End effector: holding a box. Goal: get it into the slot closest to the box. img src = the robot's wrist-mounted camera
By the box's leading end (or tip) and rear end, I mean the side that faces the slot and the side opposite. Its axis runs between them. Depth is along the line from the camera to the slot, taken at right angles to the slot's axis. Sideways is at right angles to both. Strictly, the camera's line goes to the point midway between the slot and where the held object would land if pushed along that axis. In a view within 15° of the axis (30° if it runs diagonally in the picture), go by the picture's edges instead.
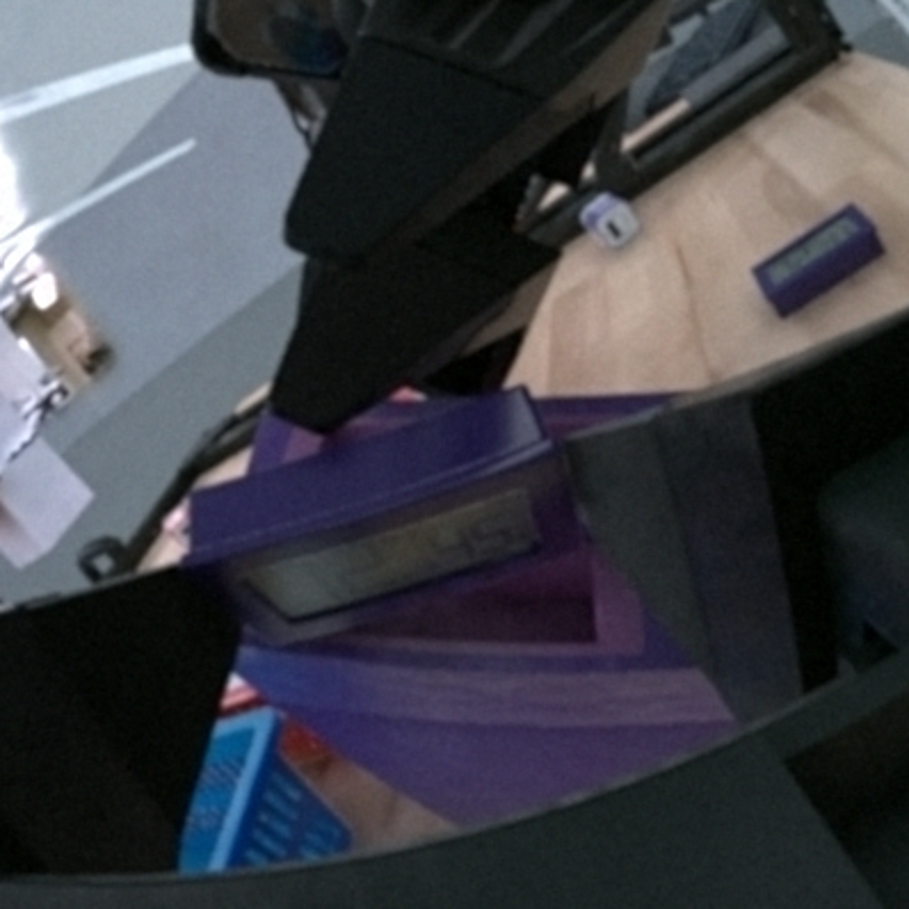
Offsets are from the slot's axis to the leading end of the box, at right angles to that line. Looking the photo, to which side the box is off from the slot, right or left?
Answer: Left
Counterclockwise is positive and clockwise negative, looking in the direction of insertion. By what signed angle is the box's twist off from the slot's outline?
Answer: +20.2°
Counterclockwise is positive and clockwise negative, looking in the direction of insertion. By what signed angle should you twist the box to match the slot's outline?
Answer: -20.2°
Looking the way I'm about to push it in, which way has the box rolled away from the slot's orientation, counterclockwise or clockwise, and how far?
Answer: Counterclockwise, 20.2°.
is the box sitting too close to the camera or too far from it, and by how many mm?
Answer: too far from the camera, 3.0 mm
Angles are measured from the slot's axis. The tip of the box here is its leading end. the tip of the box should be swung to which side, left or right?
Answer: left
